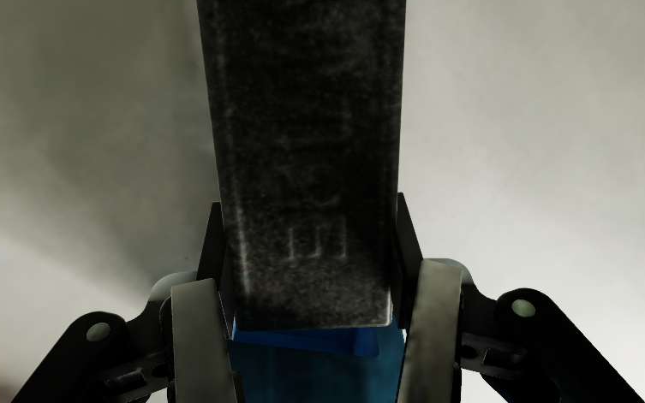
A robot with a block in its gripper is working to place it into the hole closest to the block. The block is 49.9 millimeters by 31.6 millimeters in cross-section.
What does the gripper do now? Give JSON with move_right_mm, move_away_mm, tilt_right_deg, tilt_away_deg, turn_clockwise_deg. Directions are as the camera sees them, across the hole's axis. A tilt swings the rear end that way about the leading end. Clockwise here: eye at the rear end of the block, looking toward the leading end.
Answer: {"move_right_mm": -1.5, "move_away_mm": 5.0, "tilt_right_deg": 13, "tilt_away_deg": -7, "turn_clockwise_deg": 1}
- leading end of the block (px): (313, 302)
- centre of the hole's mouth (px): (306, 312)
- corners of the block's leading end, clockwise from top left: (246, 280), (377, 274), (392, 328), (236, 335)
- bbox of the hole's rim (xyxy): [228, 272, 380, 358]
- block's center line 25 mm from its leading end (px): (311, 239)
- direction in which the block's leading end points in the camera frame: [0.02, 0.92, 0.40]
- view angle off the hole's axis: 44°
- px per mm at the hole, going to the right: 2.7
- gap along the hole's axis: 0.0107 m
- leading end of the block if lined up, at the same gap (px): (311, 291)
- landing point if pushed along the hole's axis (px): (308, 323)
